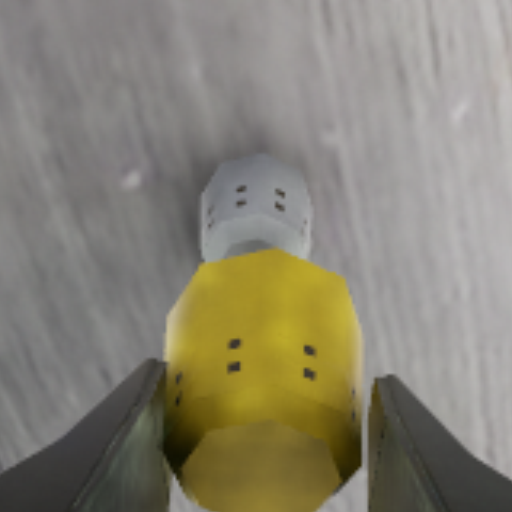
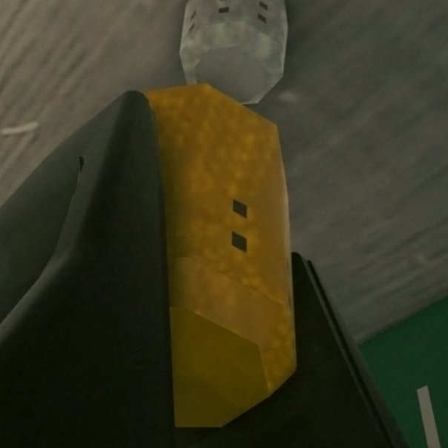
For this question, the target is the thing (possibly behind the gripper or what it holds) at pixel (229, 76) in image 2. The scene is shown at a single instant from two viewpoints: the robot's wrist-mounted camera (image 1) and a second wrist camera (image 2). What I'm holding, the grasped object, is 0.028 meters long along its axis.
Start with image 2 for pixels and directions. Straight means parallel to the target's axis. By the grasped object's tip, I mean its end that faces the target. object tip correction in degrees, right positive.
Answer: 3

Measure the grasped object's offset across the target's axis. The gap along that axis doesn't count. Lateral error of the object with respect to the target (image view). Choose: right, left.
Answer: Left

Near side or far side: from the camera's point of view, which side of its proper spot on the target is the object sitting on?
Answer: Far side

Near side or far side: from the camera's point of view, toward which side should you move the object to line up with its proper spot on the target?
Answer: Near side

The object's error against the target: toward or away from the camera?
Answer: Away

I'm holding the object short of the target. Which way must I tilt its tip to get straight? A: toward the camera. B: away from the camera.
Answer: A

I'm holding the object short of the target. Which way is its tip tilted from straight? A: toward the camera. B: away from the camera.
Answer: B

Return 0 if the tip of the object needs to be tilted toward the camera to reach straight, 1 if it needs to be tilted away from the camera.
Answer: 0
